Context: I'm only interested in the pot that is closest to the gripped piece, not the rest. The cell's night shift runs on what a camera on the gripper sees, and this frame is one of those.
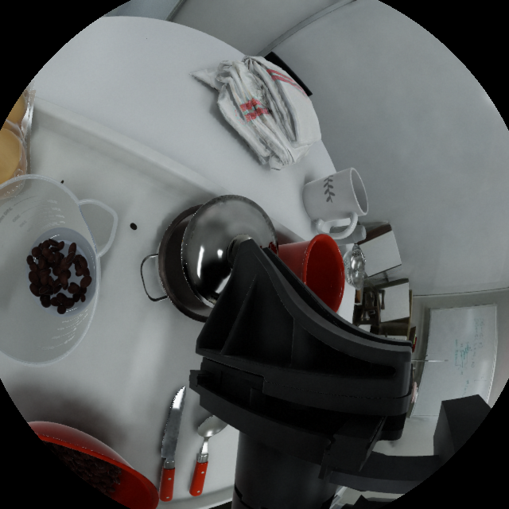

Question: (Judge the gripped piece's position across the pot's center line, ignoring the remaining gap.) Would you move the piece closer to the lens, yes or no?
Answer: Yes
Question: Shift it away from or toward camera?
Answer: Toward
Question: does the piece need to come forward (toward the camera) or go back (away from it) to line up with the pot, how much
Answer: forward, 9.8 mm
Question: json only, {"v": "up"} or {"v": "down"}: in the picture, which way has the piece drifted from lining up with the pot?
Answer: {"v": "up"}
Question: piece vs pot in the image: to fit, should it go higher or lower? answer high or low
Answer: low
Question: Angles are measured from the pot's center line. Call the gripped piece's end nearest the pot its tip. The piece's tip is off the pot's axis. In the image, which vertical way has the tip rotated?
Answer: Up
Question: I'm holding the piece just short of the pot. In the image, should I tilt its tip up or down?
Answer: Down
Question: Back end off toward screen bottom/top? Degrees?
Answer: Toward screen bottom, 7°
